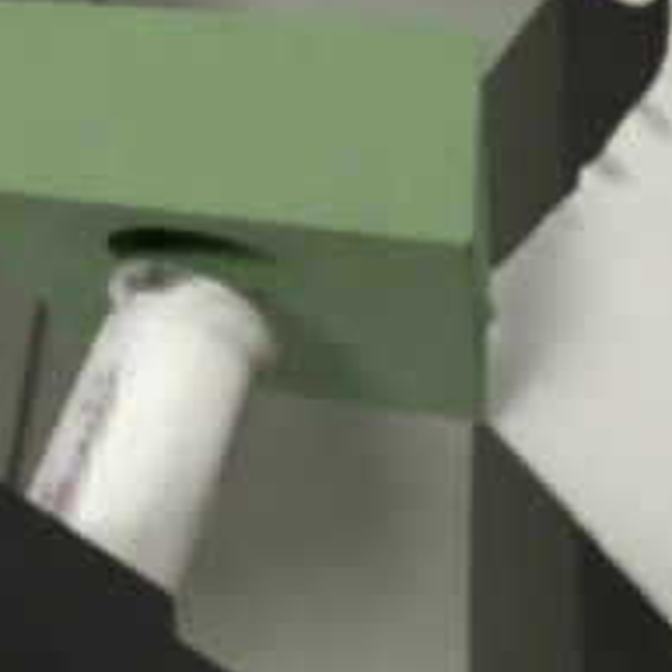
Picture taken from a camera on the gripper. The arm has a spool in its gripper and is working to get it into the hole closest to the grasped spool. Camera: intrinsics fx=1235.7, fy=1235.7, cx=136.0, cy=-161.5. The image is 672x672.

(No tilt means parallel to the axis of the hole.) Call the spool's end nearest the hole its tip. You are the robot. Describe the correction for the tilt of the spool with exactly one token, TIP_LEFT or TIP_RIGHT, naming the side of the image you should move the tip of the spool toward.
TIP_LEFT
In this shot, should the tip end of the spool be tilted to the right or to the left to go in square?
It should be tilted to the left.
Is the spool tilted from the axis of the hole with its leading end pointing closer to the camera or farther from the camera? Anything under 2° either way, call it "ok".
farther
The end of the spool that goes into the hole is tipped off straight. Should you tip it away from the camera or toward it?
toward
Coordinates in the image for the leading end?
(200, 302)
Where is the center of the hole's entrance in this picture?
(199, 260)
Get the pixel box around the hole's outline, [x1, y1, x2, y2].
[106, 227, 295, 290]
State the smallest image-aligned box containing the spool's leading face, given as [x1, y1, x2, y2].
[118, 256, 285, 346]
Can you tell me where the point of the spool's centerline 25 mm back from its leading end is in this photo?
(116, 516)
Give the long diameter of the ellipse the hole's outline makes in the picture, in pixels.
192 px
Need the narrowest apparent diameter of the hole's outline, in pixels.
51 px
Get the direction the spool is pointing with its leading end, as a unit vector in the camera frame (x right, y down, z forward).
[0.40, -0.73, 0.55]
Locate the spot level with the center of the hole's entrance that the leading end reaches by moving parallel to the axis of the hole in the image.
(206, 263)
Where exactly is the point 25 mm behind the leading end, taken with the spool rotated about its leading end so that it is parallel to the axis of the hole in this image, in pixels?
(163, 534)
